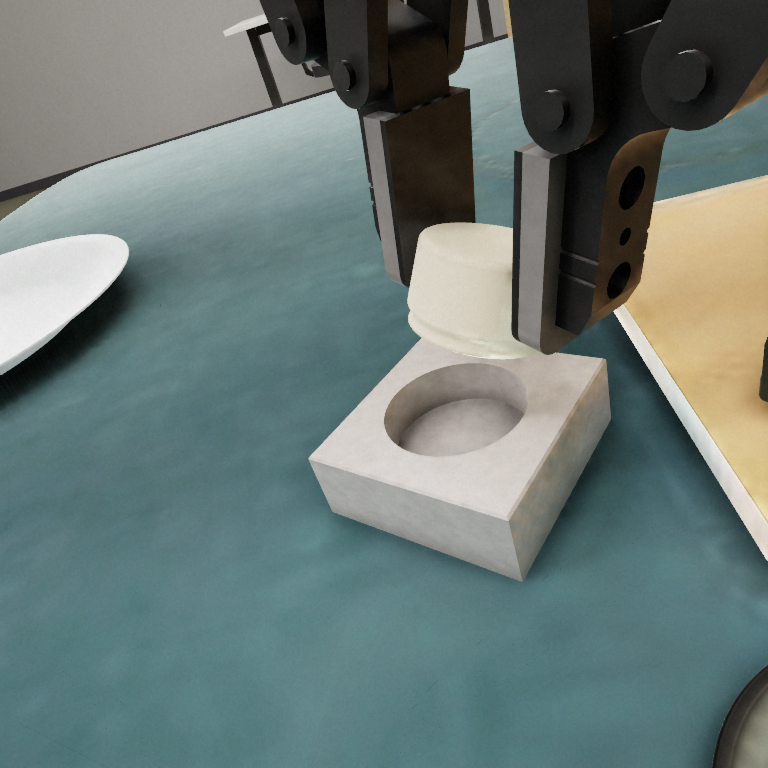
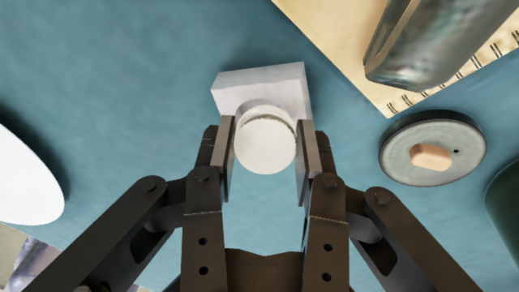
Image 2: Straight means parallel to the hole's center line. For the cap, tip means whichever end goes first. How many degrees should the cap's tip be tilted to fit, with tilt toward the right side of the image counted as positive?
5°
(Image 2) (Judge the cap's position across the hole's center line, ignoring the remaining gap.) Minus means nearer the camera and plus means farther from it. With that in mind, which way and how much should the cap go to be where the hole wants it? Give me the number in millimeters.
+8.7 mm
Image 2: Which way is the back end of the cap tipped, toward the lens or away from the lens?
Toward the lens
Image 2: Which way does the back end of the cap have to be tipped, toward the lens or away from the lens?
Away from the lens
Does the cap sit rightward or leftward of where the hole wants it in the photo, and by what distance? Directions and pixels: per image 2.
Rightward, 2.7 mm
